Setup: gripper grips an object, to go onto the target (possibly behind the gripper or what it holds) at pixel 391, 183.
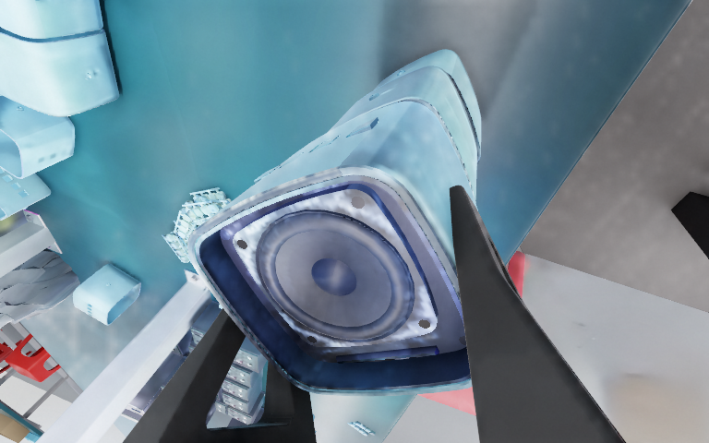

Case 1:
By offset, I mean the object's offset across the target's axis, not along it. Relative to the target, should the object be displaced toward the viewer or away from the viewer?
Away from the viewer
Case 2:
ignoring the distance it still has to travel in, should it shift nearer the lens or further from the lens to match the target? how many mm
further from the lens, 8.2 mm
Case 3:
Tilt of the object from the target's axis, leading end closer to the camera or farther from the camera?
Farther
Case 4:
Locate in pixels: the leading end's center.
[380, 203]
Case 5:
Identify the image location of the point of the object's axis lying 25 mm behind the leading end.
[365, 234]
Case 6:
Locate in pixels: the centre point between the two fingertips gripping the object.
[353, 229]
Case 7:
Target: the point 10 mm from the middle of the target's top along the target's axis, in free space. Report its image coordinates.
[387, 193]
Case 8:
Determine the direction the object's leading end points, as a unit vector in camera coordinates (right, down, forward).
[0.29, -0.50, 0.81]
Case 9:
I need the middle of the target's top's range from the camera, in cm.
17.3 cm
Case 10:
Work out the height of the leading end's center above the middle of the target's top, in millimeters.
31.6
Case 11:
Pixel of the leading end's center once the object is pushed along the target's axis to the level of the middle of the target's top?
[395, 169]
